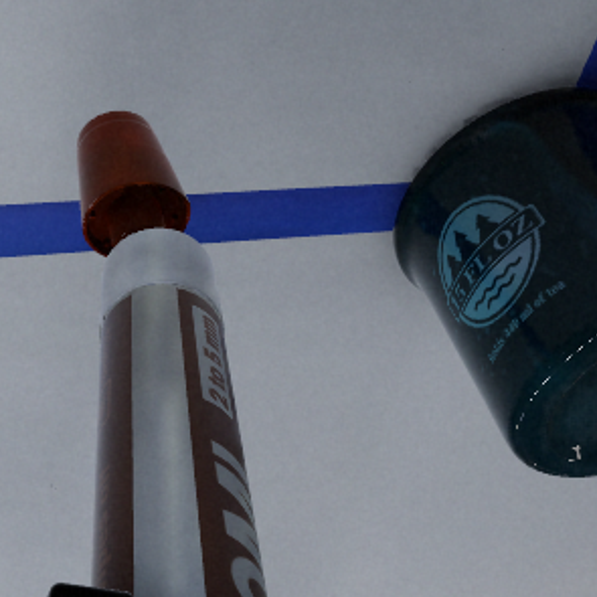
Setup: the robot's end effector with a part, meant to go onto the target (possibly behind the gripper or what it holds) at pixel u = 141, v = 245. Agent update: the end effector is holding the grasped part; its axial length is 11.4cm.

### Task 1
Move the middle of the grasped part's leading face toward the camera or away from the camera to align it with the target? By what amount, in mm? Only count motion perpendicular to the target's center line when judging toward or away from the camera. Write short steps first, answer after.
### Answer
Leading end at (158, 277), target at (141, 245)
Gap along the axis ≈ 9.6 mm
Pushed straight on, it lands at (147, 236)
Its miss has a component of 7.5 px toward the camera
Scale that way ≈ 4.31 px/mm
Offset = 7.5 / 4.31 = 1.7 mm
Final answer: 1.7 mm away
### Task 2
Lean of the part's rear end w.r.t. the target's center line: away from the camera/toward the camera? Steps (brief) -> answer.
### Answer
If it were straight, the part would be seen about 47° from end-on
It's seen about 30° from end-on
Its rear end leans 47 - 30 = 17° toward the camera, so its leading end points away from the camera
Final answer: Toward
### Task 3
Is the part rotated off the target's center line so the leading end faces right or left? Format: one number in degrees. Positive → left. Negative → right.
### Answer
-6
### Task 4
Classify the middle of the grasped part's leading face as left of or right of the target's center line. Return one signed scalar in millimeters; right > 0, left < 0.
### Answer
1.4
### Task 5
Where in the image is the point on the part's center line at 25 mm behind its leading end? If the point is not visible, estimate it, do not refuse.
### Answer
(164, 371)
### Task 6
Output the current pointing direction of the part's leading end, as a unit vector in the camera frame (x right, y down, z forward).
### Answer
[-0.07, -0.47, 0.88]
